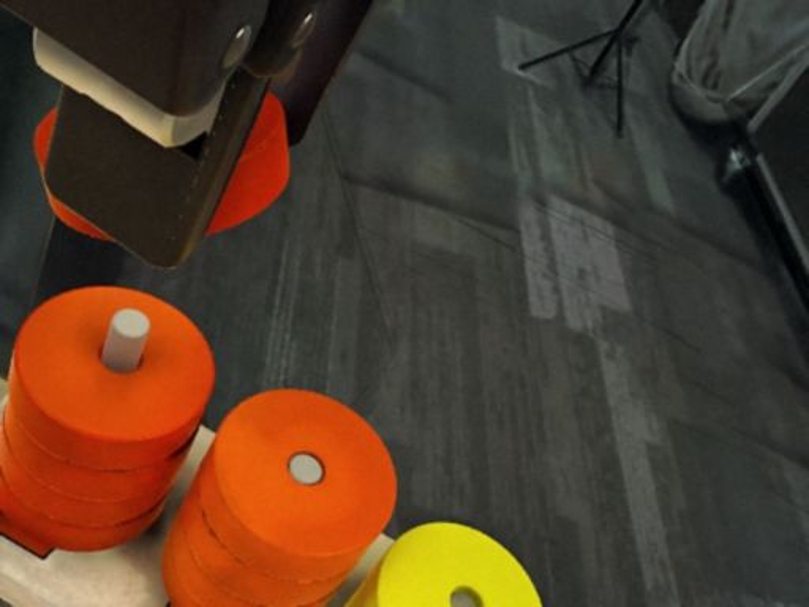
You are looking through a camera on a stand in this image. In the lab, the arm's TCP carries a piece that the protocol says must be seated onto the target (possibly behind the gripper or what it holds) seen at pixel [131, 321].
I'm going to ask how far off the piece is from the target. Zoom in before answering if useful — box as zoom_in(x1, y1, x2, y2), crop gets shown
zoom_in(0, 60, 360, 420)
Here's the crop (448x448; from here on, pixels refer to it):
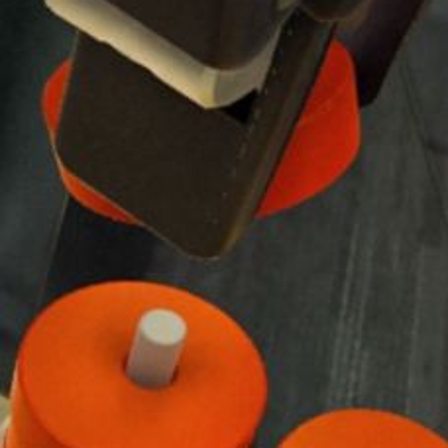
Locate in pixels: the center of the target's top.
x=163, y=325
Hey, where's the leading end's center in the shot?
x=214, y=148
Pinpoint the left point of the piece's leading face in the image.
x=67, y=153
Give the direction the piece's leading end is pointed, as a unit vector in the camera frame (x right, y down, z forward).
[0.01, 0.79, 0.61]
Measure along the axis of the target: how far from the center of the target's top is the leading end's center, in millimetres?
35 mm
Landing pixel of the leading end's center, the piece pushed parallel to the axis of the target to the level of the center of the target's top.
x=159, y=324
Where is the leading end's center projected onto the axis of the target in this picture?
x=219, y=150
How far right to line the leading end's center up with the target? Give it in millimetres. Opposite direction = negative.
1
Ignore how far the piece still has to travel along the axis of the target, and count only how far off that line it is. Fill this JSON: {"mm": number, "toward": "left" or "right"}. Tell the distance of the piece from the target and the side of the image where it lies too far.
{"mm": 1, "toward": "left"}
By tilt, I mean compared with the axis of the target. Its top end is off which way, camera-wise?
Away from the camera.
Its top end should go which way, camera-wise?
Toward the camera.
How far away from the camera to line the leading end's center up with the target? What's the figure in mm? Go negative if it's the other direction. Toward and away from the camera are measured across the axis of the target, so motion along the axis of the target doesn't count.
0
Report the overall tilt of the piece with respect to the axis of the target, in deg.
25
